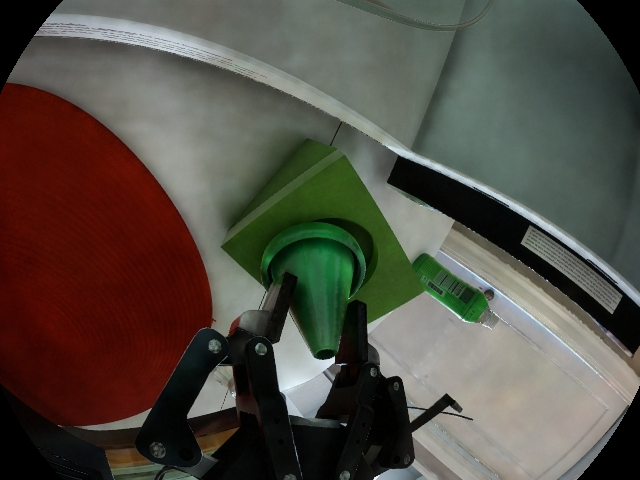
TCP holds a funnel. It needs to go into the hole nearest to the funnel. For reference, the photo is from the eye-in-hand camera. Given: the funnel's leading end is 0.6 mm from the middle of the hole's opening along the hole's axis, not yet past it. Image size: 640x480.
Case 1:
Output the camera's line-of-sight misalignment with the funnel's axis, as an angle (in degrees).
37.7 degrees
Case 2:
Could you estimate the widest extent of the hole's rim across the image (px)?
102 px
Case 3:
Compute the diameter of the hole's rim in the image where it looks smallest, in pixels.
82 px
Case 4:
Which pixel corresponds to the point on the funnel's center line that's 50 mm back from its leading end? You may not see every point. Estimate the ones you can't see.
(321, 324)
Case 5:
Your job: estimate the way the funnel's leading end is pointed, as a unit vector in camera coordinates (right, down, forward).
[-0.11, -0.51, 0.85]
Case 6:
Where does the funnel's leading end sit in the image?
(312, 267)
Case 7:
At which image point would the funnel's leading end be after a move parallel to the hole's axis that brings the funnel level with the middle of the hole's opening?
(312, 266)
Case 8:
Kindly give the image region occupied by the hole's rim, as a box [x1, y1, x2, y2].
[277, 218, 377, 301]
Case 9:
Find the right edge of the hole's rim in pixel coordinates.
(378, 255)
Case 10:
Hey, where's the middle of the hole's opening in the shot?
(328, 264)
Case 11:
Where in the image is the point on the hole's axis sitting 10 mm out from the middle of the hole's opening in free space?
(330, 273)
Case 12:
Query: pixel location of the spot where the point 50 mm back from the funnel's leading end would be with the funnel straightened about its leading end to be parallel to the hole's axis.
(320, 323)
